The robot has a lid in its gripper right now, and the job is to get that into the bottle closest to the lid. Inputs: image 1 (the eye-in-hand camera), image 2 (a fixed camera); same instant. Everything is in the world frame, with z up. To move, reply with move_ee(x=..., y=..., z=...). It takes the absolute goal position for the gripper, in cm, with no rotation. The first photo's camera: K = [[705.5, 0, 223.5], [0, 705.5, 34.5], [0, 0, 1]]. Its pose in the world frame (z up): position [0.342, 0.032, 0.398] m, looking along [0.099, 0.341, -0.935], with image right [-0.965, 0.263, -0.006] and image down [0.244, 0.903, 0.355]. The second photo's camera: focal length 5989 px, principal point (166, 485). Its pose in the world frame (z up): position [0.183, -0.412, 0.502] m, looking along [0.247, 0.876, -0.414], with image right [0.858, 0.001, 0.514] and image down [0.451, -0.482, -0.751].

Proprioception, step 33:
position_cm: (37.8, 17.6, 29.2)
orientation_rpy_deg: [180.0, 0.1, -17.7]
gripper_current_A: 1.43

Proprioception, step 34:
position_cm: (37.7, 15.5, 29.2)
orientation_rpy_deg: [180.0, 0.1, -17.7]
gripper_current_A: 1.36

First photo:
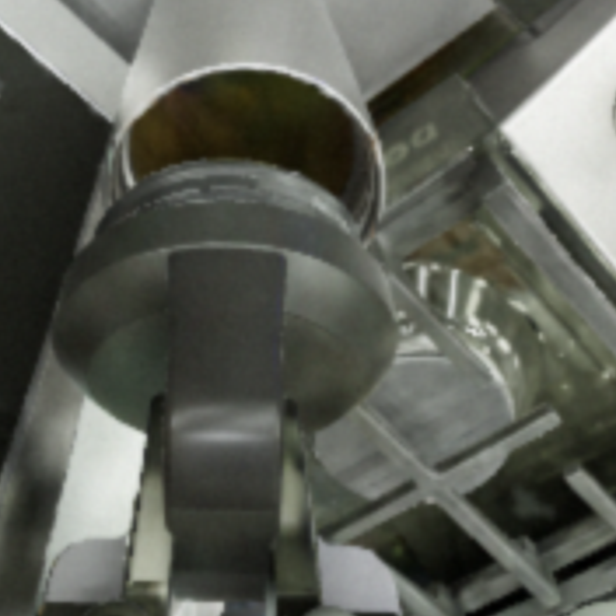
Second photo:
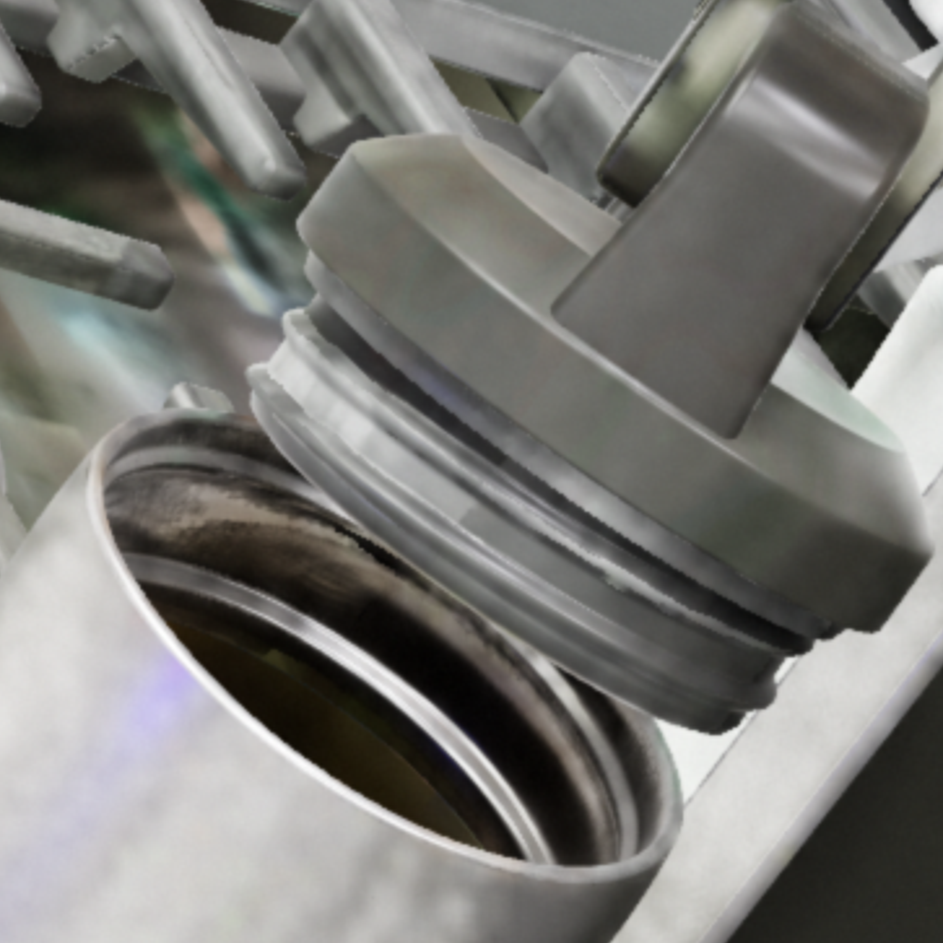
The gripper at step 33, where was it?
(37.8, 17.6, 29.2)
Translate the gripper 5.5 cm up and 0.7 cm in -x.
move_ee(x=37.0, y=15.5, z=34.7)
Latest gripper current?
1.36 A
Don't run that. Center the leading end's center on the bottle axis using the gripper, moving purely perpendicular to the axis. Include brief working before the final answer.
Now at (37.7, 15.5, 29.2)
Move by (-0.6, -0.6, 0.0)
x: 37.7 - 0.6 = 37.1
y: 15.5 - 0.6 = 14.9
z: 29.2 + 0.0 = 29.2
Final answer: move_ee(x=37.1, y=14.9, z=29.2)
